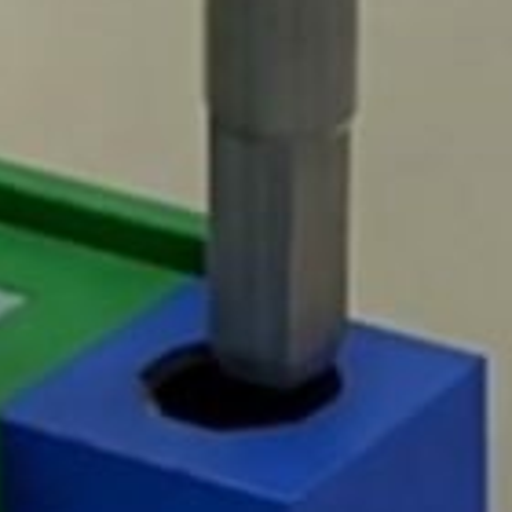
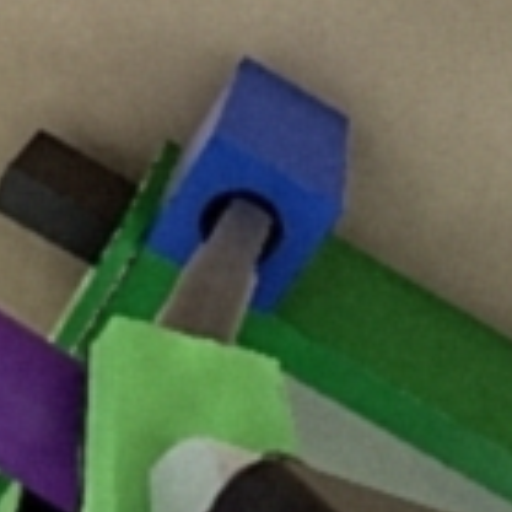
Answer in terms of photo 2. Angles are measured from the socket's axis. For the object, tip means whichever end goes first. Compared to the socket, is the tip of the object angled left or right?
Right.
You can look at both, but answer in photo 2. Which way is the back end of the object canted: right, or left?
It's canted left.
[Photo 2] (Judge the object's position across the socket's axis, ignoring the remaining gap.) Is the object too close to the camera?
Yes.
